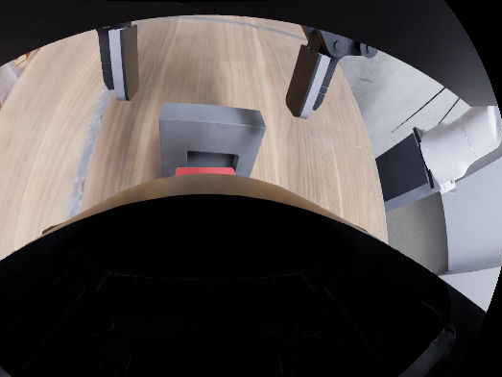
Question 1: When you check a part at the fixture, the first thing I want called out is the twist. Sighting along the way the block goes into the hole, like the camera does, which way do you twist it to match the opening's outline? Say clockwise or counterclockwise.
clockwise
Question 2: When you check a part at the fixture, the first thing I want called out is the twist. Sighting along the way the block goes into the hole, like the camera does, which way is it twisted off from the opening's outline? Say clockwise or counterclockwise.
counterclockwise
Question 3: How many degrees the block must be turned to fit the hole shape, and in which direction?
4° clockwise
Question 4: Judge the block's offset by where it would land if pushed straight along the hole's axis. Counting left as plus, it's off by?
4.8 mm
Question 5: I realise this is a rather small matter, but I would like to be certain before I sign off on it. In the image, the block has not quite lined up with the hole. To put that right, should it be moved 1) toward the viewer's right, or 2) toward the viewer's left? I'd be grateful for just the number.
1
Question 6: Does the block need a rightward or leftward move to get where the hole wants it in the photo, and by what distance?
Rightward, 4.8 mm
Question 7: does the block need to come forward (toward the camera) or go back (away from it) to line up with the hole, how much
back, 12.8 mm
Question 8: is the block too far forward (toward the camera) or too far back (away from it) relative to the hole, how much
too far forward, 12.8 mm
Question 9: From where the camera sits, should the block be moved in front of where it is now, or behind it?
behind
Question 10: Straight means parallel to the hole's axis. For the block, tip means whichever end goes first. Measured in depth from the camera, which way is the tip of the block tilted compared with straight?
Toward the camera
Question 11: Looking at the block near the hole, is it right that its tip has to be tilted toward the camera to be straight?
No
